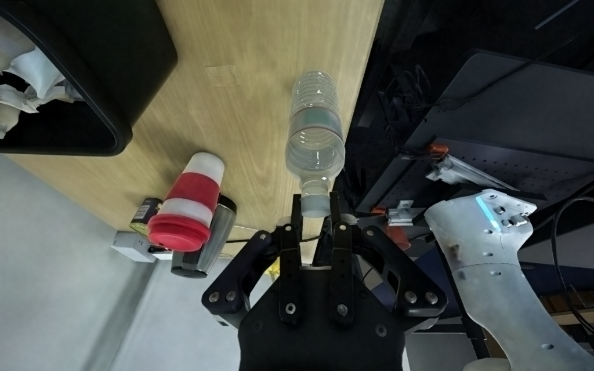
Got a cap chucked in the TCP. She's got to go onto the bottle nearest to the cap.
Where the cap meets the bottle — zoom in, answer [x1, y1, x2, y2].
[270, 140, 370, 240]
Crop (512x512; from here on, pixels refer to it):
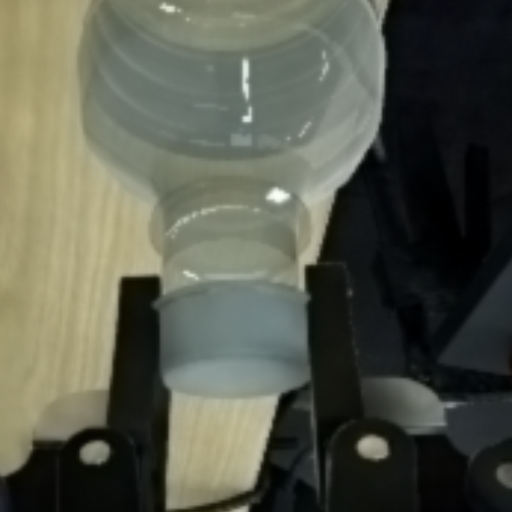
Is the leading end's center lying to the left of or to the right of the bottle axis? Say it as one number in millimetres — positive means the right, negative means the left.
0.4
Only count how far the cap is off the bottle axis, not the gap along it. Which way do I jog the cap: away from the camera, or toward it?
away
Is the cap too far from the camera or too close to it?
Too close to the camera, by 3.1 mm.
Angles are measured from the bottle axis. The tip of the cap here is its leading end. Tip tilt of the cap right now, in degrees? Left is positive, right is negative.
+2°
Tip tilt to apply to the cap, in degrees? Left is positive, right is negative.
-2°
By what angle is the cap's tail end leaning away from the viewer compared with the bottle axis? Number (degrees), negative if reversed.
13
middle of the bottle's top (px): [230, 248]
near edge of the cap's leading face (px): [233, 278]
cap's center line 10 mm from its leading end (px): [235, 365]
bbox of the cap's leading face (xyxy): [148, 278, 317, 337]
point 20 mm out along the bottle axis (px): [230, 341]
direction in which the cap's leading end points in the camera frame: [0.00, -0.91, 0.42]
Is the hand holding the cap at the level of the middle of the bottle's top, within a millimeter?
no
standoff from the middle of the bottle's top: 15.6 mm
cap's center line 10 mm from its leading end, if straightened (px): [233, 360]
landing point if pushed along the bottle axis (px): [232, 238]
